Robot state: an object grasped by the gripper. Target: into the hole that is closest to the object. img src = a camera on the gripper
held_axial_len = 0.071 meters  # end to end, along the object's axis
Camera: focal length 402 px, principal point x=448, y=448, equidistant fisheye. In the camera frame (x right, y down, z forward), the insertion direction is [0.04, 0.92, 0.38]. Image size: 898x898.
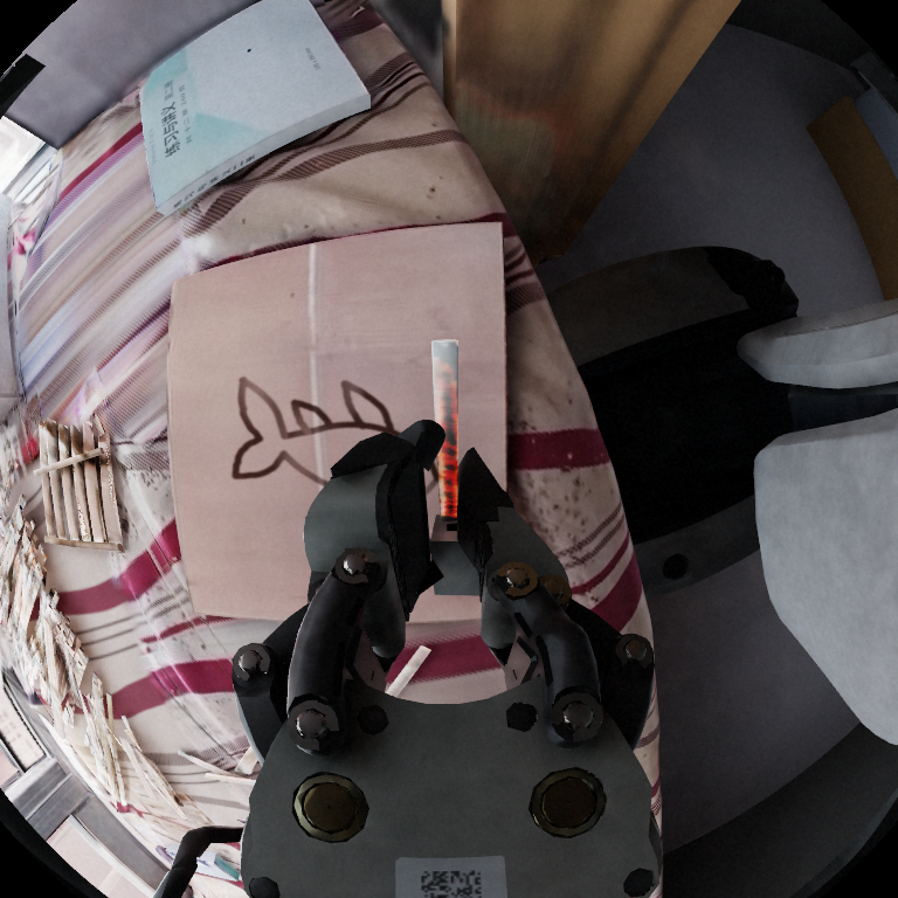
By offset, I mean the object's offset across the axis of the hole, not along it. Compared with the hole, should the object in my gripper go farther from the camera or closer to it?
It should go closer to the camera.
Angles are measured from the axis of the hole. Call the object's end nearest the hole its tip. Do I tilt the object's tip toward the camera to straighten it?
Yes.
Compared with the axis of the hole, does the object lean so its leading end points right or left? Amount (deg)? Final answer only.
1° left
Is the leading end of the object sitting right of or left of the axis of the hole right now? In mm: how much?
3.5 mm left
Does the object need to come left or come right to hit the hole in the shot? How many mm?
Right, 3.5 mm
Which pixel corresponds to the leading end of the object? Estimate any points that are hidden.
x=449, y=520
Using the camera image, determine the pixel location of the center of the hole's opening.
x=459, y=526
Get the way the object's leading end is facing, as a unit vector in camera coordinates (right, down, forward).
[0.02, 0.74, 0.68]
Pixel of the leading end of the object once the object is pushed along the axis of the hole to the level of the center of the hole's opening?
x=449, y=523
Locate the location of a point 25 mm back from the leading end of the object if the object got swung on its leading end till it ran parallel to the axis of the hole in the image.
x=446, y=457
